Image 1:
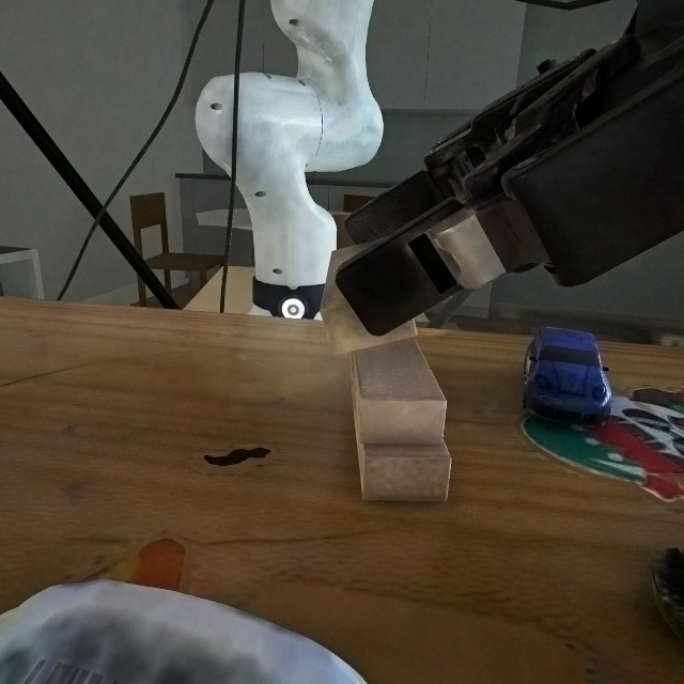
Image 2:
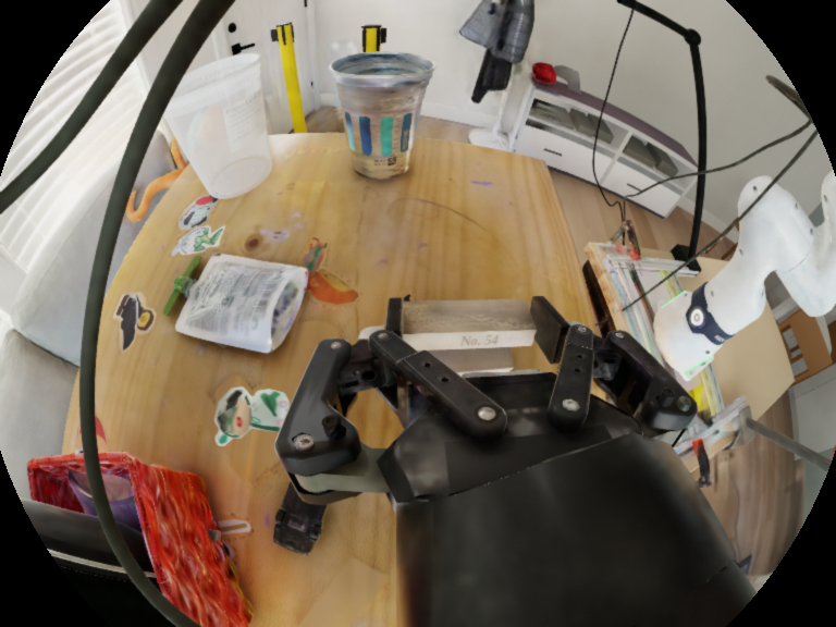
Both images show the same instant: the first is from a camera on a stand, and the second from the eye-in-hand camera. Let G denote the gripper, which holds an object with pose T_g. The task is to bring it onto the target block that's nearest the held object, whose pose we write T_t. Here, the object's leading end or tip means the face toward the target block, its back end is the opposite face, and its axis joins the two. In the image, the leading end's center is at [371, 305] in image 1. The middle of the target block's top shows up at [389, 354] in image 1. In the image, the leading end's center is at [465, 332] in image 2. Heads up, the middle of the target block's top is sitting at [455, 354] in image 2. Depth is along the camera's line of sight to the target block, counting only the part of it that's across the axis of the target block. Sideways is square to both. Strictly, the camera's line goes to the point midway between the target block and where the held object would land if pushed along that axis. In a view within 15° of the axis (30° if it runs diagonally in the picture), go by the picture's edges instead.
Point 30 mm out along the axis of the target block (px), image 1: [395, 270]
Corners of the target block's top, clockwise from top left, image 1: [348, 322], [409, 324], [449, 401], [360, 399]
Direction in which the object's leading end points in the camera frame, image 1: [0.26, 0.90, 0.36]
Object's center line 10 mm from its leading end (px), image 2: [468, 320]
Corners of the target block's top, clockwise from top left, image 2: [392, 338], [507, 332], [515, 368], [395, 377]
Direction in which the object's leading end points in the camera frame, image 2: [-0.02, 0.70, 0.71]
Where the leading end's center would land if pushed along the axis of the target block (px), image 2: [459, 343]
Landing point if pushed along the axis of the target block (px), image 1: [368, 350]
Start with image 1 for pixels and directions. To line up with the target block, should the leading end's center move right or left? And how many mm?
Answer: 7.4 mm right
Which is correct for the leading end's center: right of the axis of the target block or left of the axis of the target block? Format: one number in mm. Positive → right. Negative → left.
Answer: -7.4
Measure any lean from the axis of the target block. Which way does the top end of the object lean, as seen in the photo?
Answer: Left
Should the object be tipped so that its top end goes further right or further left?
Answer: right
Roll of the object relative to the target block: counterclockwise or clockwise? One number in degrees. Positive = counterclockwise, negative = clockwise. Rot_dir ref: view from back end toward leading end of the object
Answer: -4
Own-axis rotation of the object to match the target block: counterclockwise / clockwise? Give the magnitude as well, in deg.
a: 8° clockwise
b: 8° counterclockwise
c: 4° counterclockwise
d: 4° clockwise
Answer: c
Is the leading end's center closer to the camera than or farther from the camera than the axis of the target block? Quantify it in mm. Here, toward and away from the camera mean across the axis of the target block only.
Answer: 3.0 mm farther
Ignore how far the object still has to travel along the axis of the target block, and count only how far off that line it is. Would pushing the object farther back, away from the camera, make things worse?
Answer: Yes
